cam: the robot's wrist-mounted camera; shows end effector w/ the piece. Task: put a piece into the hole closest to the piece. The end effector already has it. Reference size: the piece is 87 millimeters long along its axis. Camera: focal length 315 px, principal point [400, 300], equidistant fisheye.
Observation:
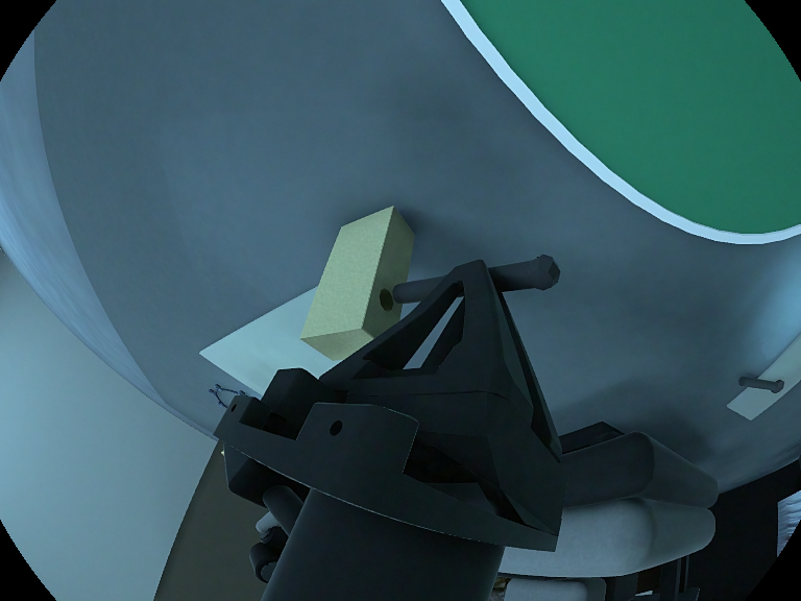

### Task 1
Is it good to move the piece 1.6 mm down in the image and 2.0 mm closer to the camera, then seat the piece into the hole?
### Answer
No. Swing the piece's back end 3° up in the image and 17° farther from the camera, pivoting on its leading end. Then make that move, and slide it straight in.

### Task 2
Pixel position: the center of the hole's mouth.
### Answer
[386, 300]

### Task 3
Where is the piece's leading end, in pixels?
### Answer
[400, 293]

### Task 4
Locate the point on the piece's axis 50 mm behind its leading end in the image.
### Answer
[478, 281]

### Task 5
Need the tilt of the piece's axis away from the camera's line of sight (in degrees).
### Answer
43°

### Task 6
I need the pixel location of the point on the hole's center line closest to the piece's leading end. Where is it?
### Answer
[398, 297]

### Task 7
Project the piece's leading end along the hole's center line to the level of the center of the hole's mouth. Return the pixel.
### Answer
[387, 296]
